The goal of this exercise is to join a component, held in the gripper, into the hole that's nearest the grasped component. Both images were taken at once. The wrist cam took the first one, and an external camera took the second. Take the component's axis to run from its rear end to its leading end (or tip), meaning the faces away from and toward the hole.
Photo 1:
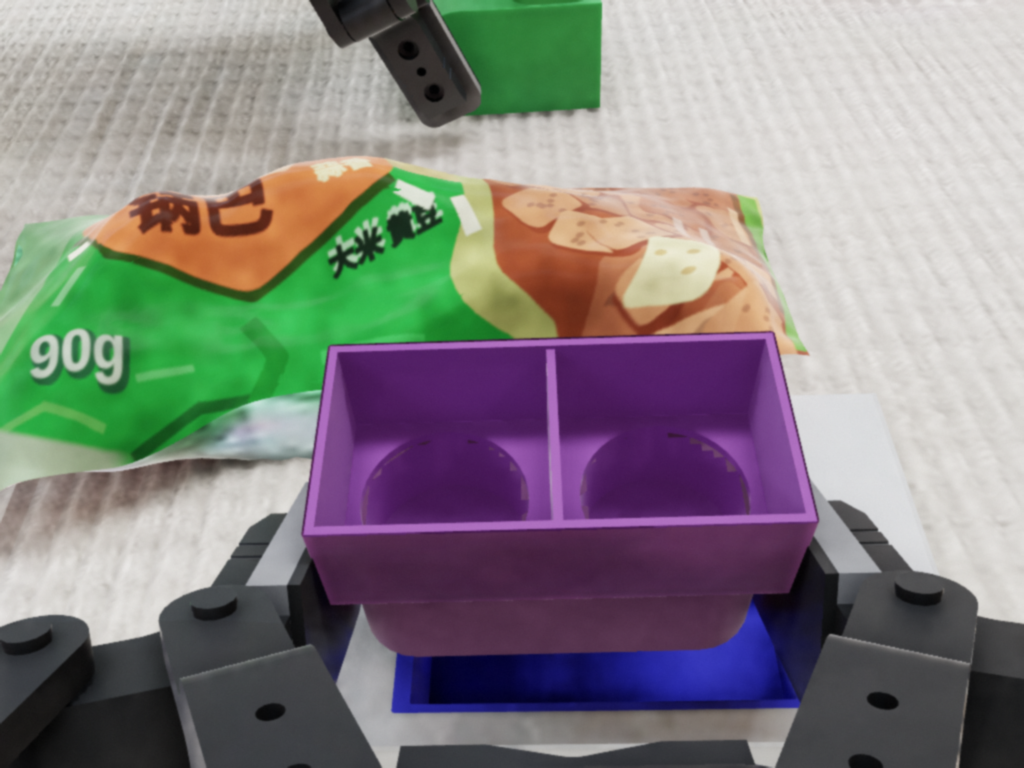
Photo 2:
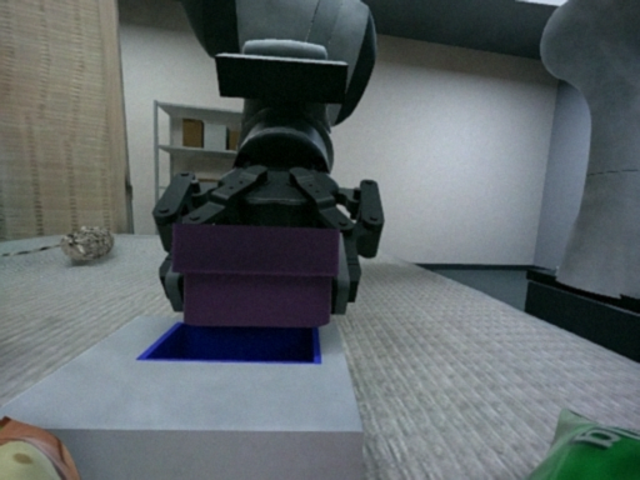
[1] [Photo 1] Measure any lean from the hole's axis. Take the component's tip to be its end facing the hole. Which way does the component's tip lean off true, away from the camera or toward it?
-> Away

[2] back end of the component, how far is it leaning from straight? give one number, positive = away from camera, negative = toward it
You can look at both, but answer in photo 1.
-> -6°

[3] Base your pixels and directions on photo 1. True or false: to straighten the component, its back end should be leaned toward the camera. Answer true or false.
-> false

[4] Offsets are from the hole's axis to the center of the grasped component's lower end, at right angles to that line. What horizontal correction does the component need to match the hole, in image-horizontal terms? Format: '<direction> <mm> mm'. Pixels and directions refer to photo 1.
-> right 8.5 mm

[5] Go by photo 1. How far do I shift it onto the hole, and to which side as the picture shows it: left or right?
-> 8.5 mm to the right

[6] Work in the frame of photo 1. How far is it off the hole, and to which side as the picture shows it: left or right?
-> 8.5 mm to the left
